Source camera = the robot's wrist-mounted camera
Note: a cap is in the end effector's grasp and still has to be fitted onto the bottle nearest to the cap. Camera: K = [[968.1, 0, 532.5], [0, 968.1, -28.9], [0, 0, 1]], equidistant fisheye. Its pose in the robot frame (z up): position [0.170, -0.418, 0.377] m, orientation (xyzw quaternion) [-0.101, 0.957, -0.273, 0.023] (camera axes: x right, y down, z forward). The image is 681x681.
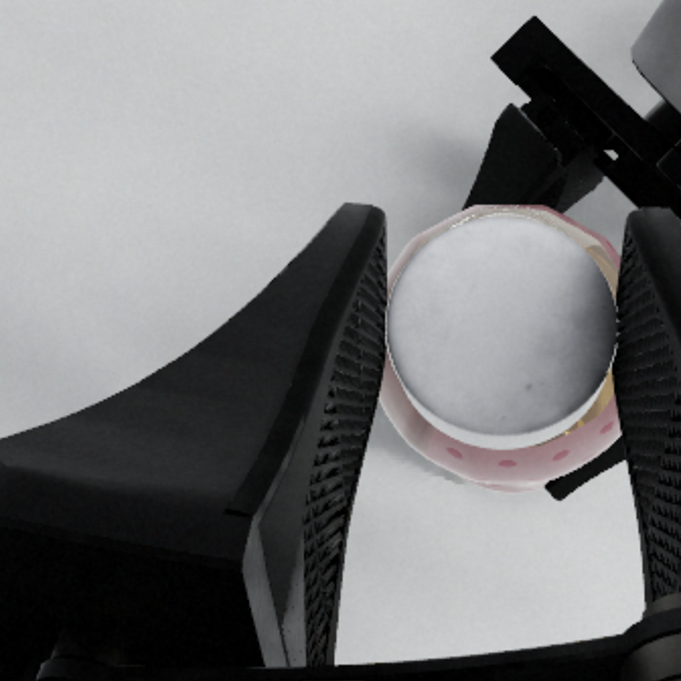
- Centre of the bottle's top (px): (504, 278)
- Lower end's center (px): (502, 344)
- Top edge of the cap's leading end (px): (503, 245)
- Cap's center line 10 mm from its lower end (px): (501, 325)
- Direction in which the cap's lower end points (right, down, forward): [-0.02, 0.60, 0.80]
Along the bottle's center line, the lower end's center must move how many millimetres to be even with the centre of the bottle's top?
Hard to tell when looking along the axis: roughly 11 to 28 mm. A side view would settle it.
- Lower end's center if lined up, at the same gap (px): (501, 244)
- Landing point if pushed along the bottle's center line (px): (504, 366)
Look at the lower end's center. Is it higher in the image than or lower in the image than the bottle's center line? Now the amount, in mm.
15 mm lower
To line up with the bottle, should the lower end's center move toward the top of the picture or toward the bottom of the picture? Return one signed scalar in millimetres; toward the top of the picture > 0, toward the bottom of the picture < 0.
15
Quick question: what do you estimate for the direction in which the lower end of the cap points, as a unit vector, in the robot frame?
[-0.01, 0.09, -1.00]
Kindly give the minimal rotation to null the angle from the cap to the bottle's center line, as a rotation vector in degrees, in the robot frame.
[-5, 0, 0]
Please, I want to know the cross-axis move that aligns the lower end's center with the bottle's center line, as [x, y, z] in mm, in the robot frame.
[3.3, -14.5, 0.0]
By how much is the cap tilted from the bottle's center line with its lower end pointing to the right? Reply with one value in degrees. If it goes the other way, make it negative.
-1
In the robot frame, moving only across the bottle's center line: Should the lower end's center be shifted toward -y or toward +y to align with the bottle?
-y
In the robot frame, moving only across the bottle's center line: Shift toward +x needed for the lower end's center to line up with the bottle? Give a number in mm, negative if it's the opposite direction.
3
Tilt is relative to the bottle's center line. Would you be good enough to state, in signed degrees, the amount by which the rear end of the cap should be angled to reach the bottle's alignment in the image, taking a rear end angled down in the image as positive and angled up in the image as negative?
+5°
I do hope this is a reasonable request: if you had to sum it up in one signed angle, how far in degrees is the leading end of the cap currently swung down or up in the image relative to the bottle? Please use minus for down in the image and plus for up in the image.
-5°
